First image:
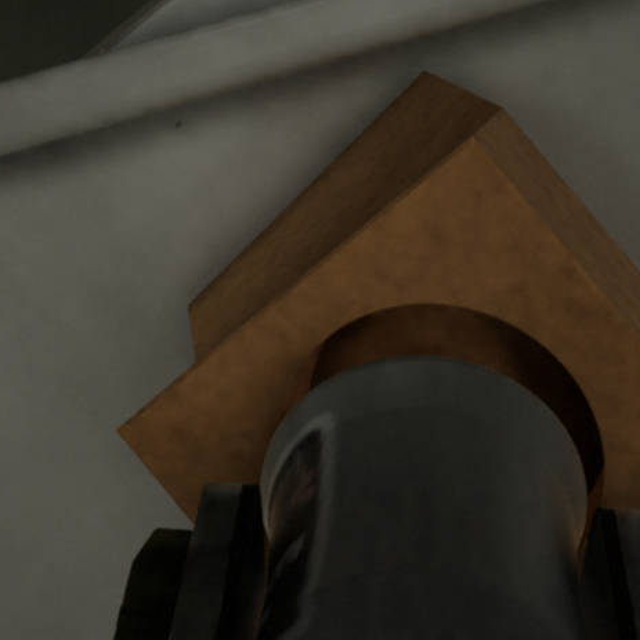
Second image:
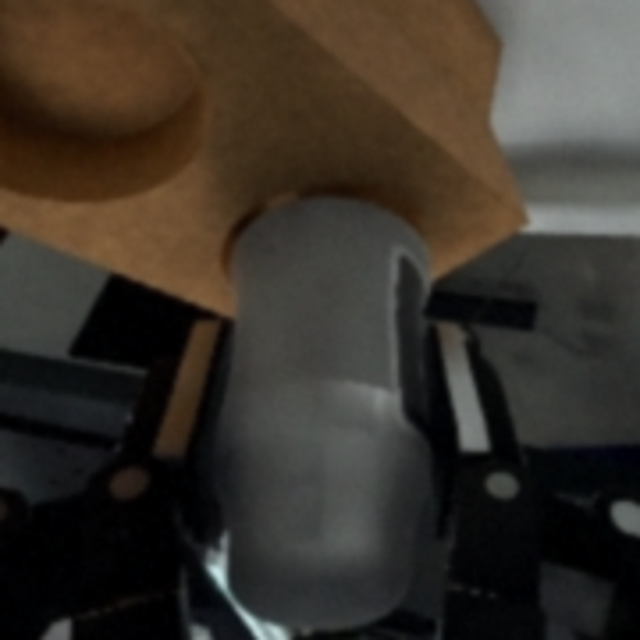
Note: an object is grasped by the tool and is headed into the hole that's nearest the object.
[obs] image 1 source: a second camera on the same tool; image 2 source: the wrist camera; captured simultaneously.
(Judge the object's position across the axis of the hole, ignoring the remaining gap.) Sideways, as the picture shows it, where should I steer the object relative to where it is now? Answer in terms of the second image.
Further left

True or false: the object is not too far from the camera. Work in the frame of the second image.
True

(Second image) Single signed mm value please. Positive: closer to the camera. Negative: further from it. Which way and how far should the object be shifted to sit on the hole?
-2.1

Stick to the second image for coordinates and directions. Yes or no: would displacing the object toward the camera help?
No

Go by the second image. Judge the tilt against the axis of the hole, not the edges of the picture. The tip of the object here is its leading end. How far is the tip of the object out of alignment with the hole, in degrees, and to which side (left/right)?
9 degrees, right

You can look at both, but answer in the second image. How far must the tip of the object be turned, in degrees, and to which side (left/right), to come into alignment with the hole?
9 degrees, left

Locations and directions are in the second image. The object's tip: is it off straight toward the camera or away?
Away, by 10°.

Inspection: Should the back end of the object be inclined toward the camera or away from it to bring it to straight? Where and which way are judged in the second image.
The back end should be inclined 10° away from the camera.
